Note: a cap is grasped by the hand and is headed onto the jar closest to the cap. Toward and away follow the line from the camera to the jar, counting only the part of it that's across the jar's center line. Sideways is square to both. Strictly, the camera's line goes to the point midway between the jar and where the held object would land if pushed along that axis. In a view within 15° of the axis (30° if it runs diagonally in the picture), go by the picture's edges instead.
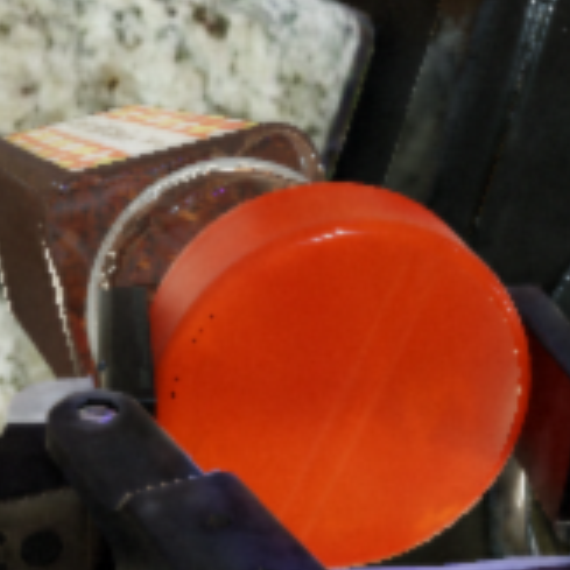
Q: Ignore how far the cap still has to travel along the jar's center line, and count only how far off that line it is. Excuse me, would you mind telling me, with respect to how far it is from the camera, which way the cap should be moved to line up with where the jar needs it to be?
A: Nearer the camera

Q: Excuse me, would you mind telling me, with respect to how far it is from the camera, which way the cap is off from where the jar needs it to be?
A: Too far from the camera

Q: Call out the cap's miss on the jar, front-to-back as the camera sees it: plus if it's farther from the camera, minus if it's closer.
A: +3.2 mm

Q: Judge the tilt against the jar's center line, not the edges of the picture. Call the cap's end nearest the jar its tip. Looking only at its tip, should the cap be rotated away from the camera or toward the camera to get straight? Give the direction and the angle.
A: Toward the camera, 7°

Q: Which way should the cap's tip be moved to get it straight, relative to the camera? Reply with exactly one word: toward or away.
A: toward

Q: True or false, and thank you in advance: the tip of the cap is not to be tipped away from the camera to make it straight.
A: True

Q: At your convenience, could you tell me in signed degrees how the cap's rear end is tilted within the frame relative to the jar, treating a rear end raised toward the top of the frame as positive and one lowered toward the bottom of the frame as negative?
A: -14°

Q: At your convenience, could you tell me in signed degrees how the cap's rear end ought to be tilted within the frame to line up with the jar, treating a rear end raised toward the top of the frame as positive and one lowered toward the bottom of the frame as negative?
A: +14°
